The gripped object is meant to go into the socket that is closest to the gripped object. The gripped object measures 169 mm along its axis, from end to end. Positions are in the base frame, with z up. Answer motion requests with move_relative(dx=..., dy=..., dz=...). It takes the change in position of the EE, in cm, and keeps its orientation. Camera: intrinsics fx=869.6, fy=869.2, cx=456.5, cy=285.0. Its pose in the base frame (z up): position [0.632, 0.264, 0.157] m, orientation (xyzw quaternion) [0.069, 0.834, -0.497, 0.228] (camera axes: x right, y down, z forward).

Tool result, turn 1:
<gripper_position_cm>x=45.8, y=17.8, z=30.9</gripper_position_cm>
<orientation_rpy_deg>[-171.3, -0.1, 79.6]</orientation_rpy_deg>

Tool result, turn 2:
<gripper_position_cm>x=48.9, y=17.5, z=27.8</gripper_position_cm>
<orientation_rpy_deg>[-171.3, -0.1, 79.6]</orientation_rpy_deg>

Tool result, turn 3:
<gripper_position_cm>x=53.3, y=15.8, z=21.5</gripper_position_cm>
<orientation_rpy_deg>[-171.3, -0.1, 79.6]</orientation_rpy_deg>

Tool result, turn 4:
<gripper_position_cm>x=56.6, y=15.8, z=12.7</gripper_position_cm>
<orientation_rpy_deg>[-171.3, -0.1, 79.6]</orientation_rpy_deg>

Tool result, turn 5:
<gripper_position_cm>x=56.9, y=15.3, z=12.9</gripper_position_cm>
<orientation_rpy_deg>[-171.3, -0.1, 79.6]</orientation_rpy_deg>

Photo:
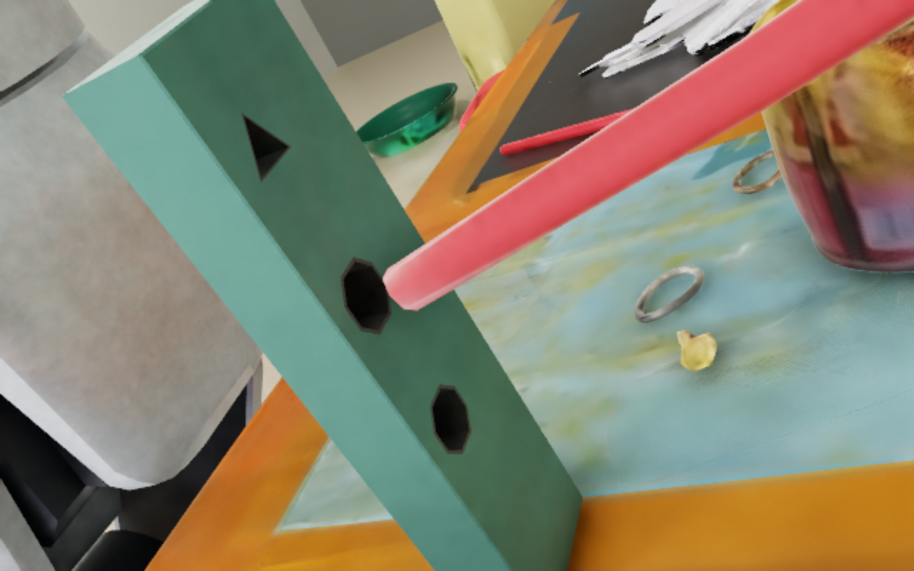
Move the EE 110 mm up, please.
move_relative(dx=0.0, dy=0.0, dz=11.0)
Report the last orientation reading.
[-171.3, -0.1, 79.6]
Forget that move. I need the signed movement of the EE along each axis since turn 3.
x=3.6, y=-0.5, z=-8.6
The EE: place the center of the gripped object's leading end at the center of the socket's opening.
move_relative(dx=0.8, dy=-0.3, dz=0.0)
